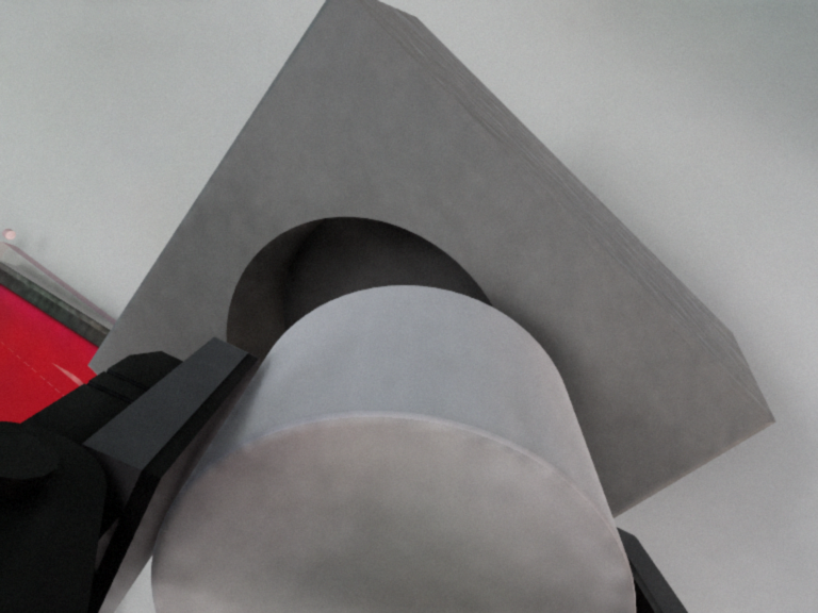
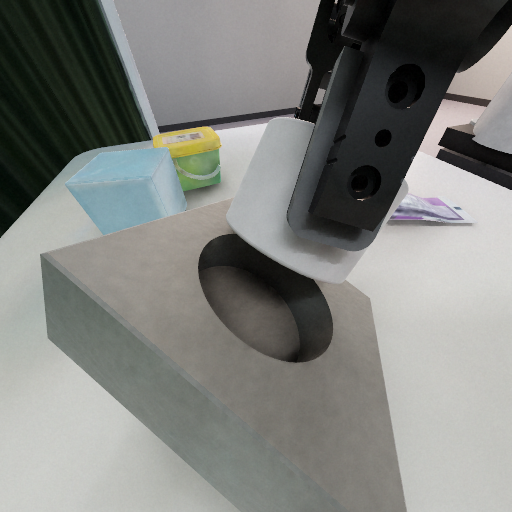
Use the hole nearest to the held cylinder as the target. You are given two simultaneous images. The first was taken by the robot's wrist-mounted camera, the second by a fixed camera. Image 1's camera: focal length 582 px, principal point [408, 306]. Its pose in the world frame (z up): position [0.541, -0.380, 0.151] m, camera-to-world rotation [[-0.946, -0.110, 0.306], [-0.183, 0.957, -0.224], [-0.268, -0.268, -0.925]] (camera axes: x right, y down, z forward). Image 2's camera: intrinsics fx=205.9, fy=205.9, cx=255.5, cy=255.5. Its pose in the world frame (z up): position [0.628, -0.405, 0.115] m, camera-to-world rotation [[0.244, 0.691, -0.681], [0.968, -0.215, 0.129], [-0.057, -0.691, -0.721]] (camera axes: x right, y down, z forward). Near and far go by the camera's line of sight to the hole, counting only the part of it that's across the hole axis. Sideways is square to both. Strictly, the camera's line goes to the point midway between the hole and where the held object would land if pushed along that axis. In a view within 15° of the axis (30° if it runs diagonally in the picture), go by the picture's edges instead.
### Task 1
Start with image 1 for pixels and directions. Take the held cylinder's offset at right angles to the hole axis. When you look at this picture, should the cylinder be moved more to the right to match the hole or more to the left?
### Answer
left
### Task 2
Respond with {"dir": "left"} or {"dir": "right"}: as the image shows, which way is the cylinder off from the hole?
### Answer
{"dir": "right"}
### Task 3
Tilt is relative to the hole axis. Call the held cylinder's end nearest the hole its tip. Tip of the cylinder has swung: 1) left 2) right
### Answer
1
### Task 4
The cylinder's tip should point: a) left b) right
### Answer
b
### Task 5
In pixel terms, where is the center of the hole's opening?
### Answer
[359, 371]
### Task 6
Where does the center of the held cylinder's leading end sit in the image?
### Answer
[409, 432]
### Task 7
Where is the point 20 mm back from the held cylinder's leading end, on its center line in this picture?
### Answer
[399, 515]
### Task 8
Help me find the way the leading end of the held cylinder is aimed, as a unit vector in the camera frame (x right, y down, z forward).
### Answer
[0.07, -0.38, 0.92]
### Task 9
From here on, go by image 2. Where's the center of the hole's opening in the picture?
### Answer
[271, 284]
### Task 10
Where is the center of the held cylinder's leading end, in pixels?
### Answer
[283, 246]
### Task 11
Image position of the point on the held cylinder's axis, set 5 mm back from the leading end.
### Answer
[289, 236]
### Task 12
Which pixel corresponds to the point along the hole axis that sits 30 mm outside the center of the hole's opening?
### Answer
[322, 224]
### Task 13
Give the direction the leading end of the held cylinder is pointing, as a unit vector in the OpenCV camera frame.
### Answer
[-0.45, 0.84, 0.30]
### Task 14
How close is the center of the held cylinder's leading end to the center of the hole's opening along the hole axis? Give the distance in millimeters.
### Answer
9.9 mm
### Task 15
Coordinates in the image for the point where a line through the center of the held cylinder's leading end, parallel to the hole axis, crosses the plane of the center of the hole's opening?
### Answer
[271, 262]
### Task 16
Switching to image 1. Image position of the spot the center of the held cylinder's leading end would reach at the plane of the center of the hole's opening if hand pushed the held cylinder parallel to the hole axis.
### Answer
[426, 405]
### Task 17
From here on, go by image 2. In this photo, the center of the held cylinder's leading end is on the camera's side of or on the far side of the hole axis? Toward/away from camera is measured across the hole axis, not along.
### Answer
far side
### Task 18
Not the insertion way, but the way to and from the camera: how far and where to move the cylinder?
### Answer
12.9 mm closer to the camera
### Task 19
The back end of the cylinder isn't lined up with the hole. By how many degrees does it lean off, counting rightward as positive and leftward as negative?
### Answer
-8°
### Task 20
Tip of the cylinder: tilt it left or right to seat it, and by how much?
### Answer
Left by 8°
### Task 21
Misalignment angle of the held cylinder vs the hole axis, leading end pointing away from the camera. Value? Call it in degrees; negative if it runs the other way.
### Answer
-13
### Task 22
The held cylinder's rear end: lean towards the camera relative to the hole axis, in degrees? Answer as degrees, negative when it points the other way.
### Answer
-13
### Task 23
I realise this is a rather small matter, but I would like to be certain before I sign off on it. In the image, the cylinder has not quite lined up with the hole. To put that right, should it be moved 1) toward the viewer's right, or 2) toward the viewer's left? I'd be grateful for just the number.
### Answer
1
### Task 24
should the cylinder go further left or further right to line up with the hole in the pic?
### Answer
further right
